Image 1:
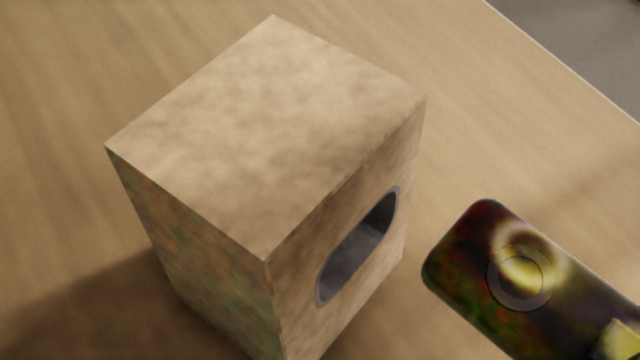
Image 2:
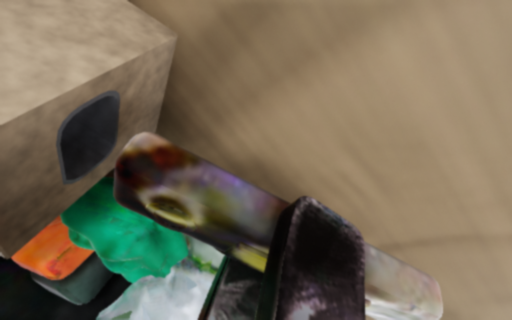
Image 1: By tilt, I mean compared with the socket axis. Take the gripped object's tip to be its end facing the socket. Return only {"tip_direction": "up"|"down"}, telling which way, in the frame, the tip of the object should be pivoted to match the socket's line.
{"tip_direction": "down"}
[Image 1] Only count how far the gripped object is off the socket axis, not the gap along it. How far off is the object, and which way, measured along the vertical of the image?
13.9 mm toward the top
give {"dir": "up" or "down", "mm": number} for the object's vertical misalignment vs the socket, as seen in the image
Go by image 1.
{"dir": "up", "mm": 13.9}
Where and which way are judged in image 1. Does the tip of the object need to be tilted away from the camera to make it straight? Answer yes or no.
yes
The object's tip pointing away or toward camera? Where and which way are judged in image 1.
toward
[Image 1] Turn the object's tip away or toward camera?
away
